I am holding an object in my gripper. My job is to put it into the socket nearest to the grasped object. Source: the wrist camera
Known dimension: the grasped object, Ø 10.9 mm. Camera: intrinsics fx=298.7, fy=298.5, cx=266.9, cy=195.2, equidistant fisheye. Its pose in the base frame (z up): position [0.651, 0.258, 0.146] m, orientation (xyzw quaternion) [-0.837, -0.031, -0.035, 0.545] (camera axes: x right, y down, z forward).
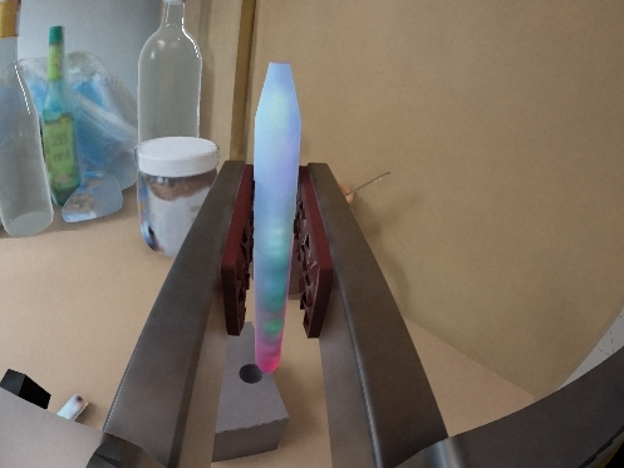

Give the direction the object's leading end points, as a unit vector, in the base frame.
[0.07, 0.15, -0.99]

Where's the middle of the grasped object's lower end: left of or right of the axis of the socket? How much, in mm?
7 mm right

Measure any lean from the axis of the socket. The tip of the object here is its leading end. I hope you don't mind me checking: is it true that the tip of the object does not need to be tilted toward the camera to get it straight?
No

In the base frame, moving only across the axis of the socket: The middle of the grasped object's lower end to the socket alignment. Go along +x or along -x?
-x

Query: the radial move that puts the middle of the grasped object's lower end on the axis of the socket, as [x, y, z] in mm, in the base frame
[-7.2, 0.1, 0.0]

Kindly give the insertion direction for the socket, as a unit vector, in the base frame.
[0.00, 0.00, -1.00]

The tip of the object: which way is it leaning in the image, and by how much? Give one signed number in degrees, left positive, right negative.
-3°

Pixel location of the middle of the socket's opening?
(251, 373)

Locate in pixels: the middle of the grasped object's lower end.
(267, 365)

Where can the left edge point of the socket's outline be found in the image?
(239, 371)

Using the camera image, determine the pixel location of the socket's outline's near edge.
(249, 383)

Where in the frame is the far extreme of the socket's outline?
(252, 364)

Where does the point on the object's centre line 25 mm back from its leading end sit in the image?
(268, 340)

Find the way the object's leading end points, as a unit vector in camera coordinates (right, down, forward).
[-0.02, 0.85, 0.53]

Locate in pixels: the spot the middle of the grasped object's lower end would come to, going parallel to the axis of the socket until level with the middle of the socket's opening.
(265, 374)

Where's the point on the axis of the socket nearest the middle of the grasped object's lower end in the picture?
(252, 364)
